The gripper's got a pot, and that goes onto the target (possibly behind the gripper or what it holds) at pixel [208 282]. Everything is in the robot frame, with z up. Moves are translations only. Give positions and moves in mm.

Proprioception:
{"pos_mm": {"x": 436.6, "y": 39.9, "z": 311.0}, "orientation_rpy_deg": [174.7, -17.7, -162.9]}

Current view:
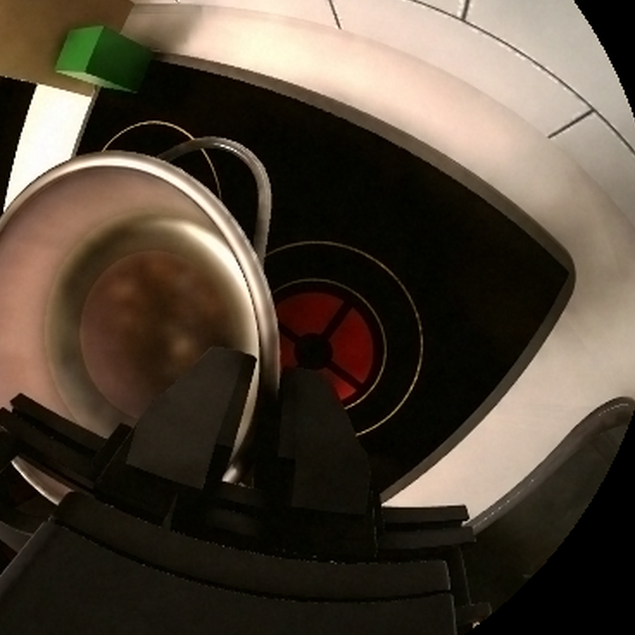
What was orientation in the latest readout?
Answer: [174.7, -17.7, -162.9]

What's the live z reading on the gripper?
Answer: 311.0

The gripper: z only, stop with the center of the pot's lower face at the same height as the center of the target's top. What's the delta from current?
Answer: {"x": 0.0, "y": 0.0, "z": -26.7}
